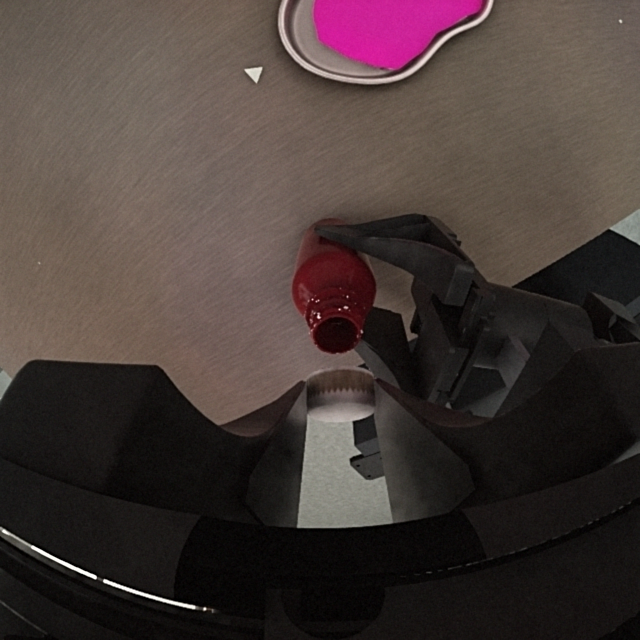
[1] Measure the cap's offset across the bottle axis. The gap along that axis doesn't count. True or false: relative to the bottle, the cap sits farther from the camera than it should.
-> True
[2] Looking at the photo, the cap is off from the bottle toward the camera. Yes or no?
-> No
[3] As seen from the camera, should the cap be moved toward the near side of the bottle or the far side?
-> near
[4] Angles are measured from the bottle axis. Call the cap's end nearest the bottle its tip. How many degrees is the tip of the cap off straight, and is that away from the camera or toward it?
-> 24°, toward the camera
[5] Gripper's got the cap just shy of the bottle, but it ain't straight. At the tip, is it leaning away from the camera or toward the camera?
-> Toward
